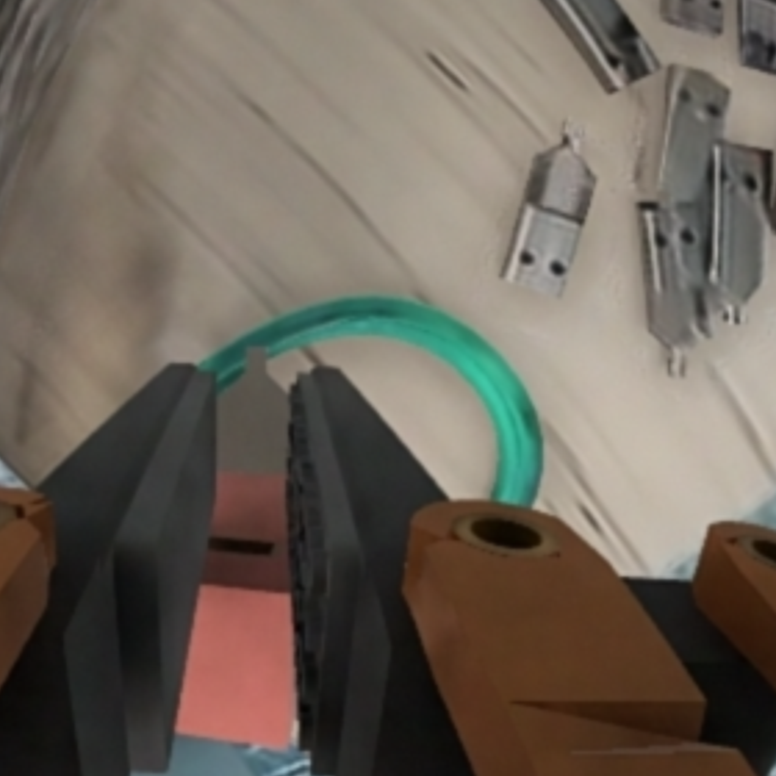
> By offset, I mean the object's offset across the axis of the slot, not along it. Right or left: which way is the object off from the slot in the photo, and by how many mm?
Right, 3.0 mm

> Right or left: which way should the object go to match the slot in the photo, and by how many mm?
Left, 3.0 mm

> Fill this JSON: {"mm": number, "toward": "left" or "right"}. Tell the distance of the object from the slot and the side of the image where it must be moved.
{"mm": 3.0, "toward": "left"}

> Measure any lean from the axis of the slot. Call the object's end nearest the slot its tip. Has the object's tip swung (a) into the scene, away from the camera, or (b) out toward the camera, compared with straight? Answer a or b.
b
